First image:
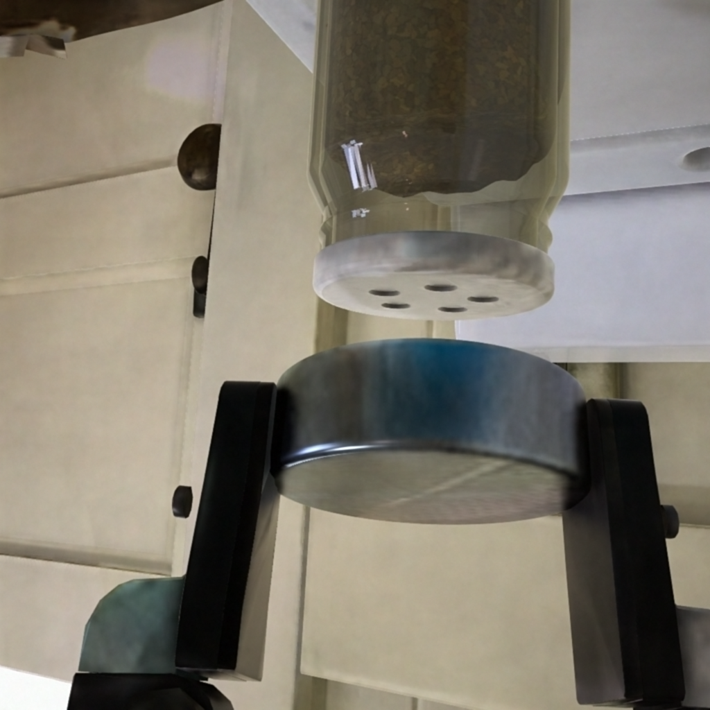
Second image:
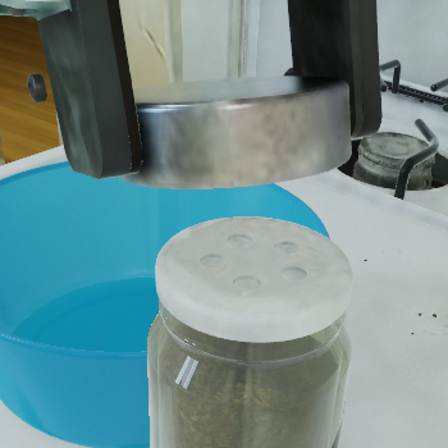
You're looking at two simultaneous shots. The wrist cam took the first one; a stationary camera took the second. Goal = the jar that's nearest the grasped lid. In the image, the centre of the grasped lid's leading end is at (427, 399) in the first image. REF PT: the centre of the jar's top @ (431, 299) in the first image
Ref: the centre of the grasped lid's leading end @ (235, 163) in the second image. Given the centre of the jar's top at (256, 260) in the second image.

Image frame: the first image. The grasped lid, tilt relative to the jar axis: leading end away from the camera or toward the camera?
away
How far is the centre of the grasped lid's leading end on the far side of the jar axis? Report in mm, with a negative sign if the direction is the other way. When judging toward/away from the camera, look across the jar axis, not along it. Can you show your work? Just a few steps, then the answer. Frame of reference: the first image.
The first image: leading end at (427, 399), jar at (431, 299)
The second image: leading end at (235, 163), jar at (256, 260)
Let g be the gap along the axis, d the offset away from the first image's camera, and s the offset to the right in the first image
s ≈ -0.1 mm
In the first image it looks 14.8 mm out along the axis: 0.98 g + 0.22 d = 14.8
In the second image it looks 18.3 mm out along the axis: 0.85 g - 0.43 d + 0.3 s = 18.3
Solving: g = 17.1 mm, d = -8.8 mm
So: -8.8
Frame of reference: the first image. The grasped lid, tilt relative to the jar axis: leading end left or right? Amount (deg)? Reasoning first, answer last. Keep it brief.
Leading end at (427, 399)
10 mm back along its center line: (425, 466)
If it were straight, that would be at (424, 468)
The difference has a component of 0.9 px right
At about 7.01 px/mm, that's 0.9 / 7.01 = 0.1 mm
Its rear end leans asin(0.1 / 10) = 1° that way, so its leading end points left
So: 1° left
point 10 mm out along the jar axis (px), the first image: (429, 360)
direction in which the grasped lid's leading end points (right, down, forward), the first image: [0.06, -0.92, 0.40]
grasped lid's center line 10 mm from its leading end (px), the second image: (229, 109)
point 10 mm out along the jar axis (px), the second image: (258, 215)
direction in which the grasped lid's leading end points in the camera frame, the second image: [0.05, 0.94, 0.34]
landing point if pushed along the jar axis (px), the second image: (231, 240)
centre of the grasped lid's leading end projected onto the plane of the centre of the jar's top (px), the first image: (431, 286)
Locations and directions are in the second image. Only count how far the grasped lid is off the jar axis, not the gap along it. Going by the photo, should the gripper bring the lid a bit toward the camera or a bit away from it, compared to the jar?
A bit toward the camera, 7.2 mm.
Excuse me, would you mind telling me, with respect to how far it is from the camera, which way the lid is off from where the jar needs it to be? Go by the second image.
Too far from the camera
